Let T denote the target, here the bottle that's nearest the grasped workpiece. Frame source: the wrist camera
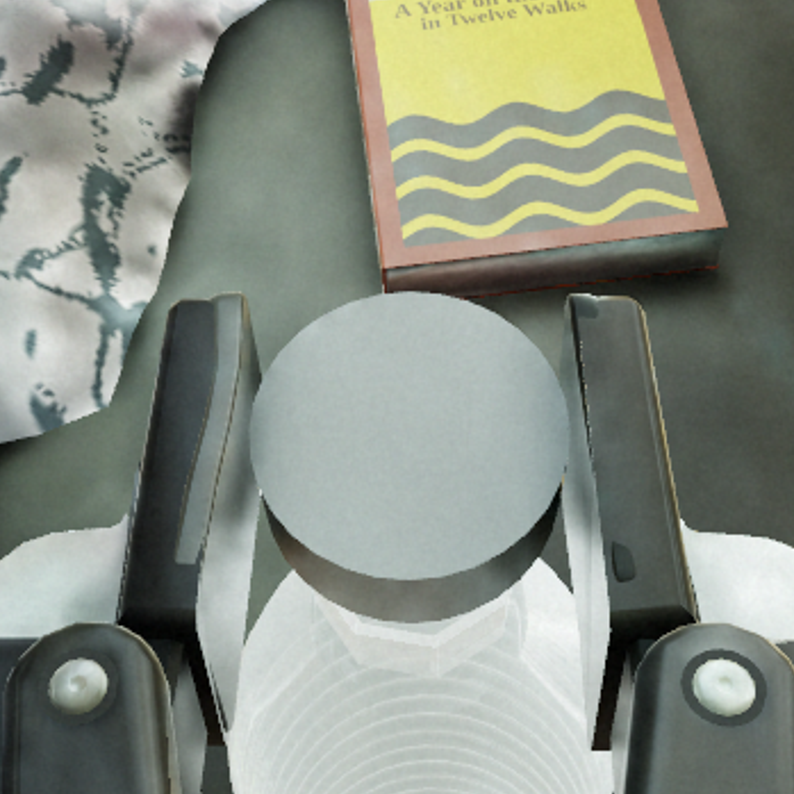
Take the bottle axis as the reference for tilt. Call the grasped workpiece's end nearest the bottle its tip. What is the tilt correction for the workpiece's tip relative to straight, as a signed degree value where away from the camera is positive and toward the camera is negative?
-6.5°

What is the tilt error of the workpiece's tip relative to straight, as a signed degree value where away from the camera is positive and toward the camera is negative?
+6.5°

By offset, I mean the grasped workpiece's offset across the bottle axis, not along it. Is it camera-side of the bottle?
Yes.
